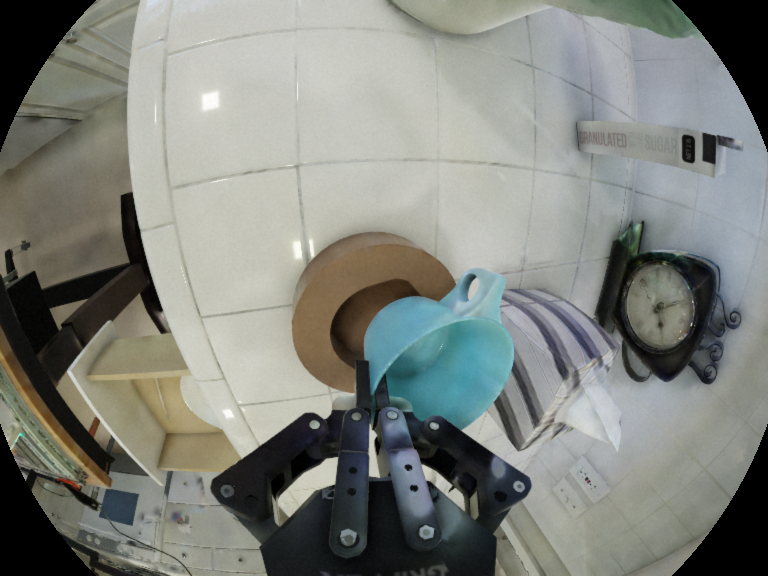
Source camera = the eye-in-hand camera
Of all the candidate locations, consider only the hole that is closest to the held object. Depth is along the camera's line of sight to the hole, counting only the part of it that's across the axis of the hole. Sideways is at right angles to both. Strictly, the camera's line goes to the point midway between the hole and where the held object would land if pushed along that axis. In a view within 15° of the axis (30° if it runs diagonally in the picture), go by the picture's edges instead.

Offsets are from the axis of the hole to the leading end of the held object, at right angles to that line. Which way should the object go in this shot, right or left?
It should go left.
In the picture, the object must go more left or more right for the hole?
More left
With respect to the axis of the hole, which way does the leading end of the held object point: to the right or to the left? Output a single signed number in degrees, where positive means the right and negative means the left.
-4
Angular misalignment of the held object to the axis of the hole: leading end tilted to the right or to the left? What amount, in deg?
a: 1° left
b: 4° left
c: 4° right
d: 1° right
b
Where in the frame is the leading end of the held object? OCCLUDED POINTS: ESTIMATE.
(406,336)
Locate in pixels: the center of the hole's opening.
(382,330)
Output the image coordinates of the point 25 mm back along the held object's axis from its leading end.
(420,354)
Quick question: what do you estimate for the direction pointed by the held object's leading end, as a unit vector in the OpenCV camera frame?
[-0.33, -0.36, 0.87]
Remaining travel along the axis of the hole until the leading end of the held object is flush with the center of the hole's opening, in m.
0.0139 m
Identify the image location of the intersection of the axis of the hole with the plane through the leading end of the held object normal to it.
(387,340)
